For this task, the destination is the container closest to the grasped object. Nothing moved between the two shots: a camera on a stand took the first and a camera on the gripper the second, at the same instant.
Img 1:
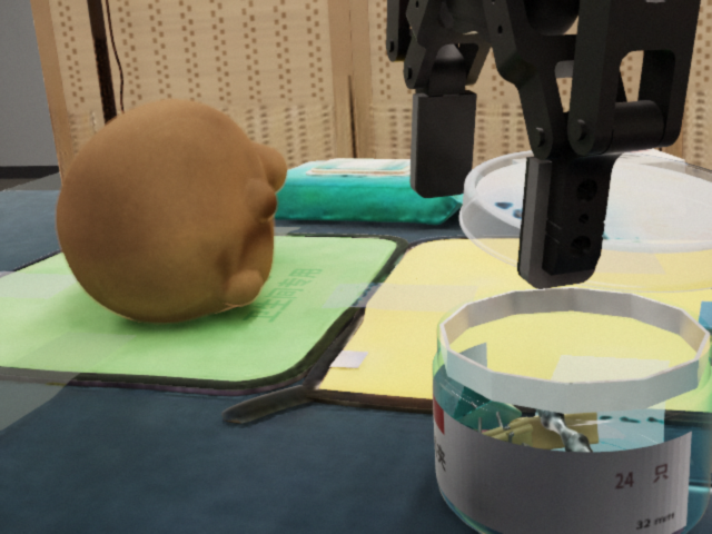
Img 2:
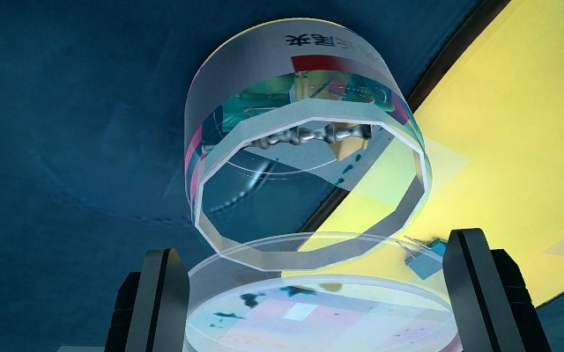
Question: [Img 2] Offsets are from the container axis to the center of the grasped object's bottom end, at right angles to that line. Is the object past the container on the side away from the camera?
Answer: Yes

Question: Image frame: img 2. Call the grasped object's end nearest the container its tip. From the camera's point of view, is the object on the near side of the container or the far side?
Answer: The far side.

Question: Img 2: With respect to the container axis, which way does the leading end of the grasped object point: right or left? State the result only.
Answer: Right

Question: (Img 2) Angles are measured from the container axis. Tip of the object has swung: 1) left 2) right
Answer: 2

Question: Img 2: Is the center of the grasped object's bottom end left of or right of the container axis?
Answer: Left

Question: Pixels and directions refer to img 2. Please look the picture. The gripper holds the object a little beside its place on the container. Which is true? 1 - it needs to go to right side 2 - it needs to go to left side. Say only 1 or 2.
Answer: 1

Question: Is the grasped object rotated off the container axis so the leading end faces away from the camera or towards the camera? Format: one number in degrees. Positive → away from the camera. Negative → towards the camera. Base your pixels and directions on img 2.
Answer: -1

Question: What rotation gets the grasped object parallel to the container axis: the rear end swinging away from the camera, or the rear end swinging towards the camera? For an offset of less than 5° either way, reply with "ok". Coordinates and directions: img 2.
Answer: ok
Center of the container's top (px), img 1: (568, 328)
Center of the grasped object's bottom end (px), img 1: (607, 227)
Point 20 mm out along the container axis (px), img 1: (569, 276)
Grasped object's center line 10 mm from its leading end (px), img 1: (611, 200)
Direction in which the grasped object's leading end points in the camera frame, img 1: [-0.02, 0.91, 0.41]
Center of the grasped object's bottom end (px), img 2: (318, 309)
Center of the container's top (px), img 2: (314, 208)
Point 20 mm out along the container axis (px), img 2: (324, 249)
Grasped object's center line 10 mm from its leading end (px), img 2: (319, 336)
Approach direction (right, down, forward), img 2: [-0.14, -0.72, 0.68]
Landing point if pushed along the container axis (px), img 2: (300, 227)
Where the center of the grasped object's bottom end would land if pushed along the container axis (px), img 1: (605, 328)
